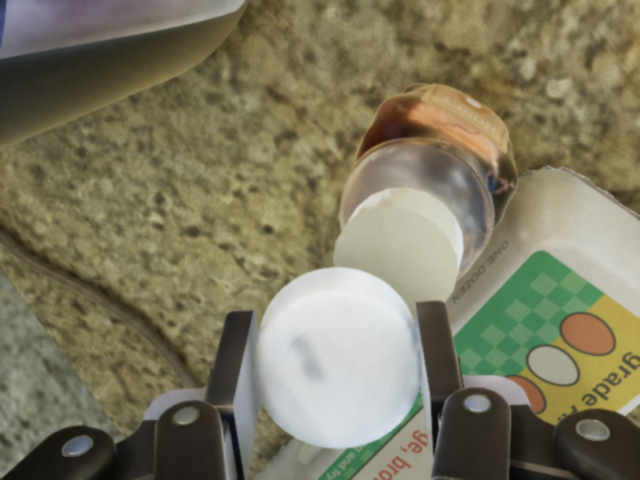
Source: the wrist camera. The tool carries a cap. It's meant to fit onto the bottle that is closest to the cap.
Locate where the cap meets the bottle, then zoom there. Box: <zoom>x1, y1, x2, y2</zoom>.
<zoom>230, 20, 620, 410</zoom>
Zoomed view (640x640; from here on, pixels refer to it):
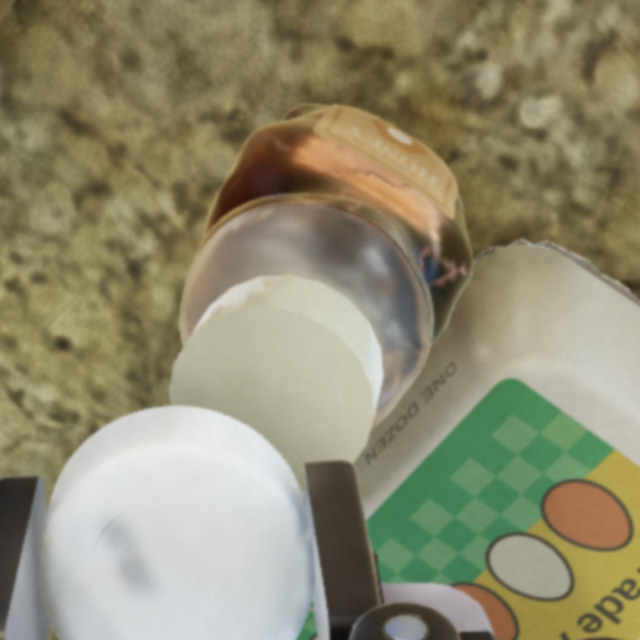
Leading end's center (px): (176, 531)
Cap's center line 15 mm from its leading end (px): (175, 568)
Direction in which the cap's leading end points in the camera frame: [0.04, -0.20, 0.98]
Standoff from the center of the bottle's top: 24.6 mm
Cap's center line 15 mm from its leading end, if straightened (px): (150, 586)
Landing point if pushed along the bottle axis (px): (212, 457)
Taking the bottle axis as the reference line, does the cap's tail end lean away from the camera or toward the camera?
Toward
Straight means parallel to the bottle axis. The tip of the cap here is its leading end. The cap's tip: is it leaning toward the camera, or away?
away
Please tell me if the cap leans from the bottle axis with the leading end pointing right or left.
Left
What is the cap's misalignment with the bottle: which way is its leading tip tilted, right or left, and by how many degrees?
Left, 9 degrees
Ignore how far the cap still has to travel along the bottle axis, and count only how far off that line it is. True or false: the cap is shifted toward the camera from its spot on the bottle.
False
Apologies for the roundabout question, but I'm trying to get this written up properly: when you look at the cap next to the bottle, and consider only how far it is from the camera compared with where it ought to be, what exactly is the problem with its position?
It's too far from the camera
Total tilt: 19°
